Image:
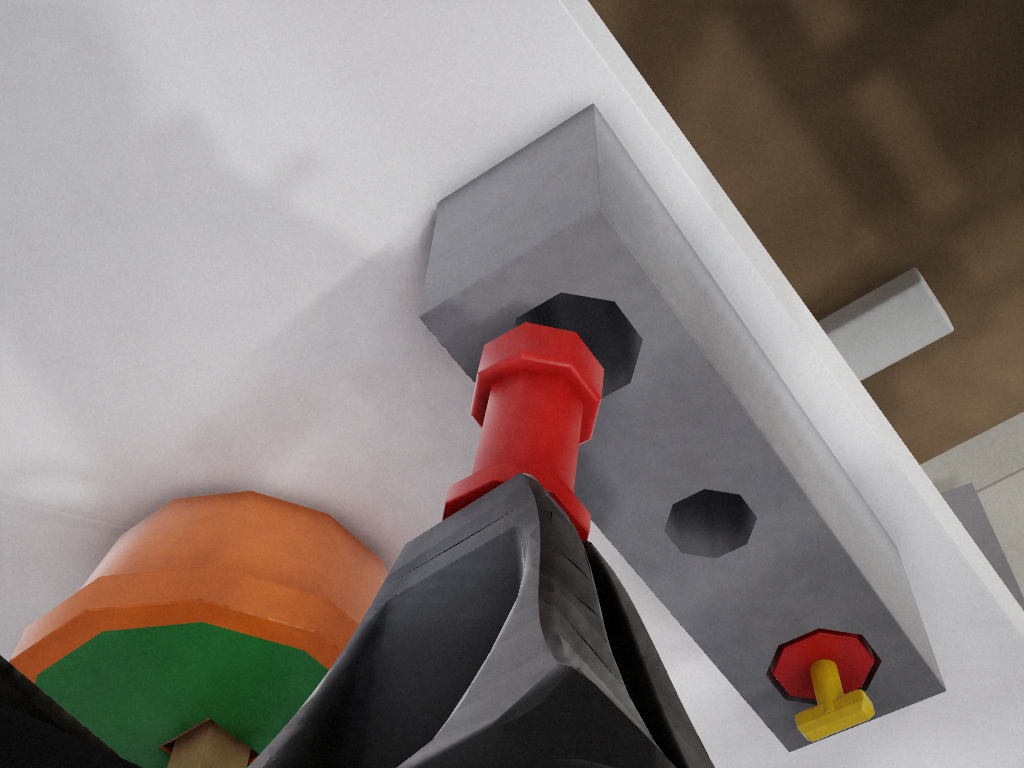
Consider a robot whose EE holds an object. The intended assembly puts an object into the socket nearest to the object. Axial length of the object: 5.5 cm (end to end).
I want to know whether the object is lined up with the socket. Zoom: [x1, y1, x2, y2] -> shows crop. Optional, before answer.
[350, 180, 720, 550]
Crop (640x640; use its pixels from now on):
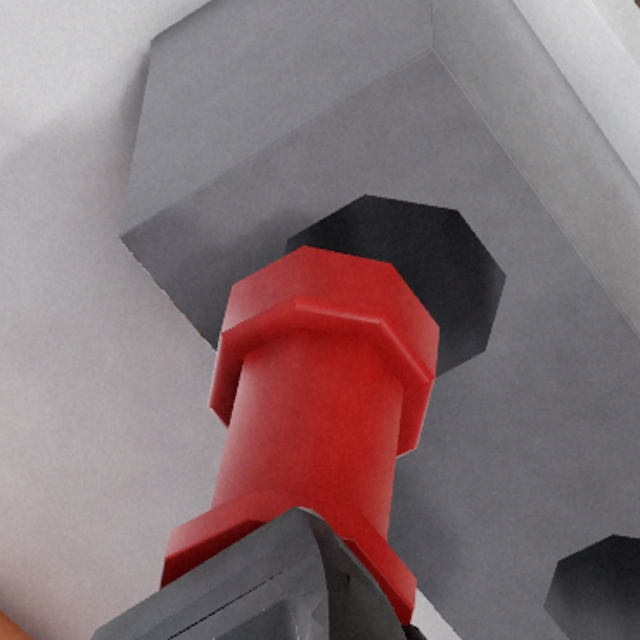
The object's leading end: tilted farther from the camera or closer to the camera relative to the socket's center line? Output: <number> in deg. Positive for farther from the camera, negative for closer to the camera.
0.9
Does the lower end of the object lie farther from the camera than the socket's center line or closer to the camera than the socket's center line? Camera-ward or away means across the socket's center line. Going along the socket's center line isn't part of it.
closer
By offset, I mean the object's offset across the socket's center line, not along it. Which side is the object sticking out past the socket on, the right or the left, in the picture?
left
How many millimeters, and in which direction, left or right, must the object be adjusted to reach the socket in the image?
5.5 mm, right
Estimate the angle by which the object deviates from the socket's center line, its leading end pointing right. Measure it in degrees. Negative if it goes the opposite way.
4.7
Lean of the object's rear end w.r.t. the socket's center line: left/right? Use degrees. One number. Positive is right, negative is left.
-4.7
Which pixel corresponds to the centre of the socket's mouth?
[388, 296]
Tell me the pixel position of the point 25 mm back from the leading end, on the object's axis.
[300, 503]
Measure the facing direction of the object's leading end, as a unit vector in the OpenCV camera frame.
[0.11, -0.55, 0.83]
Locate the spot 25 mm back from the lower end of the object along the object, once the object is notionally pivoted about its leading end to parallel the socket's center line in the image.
[325, 507]
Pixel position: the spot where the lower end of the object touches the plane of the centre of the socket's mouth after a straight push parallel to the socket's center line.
[330, 263]
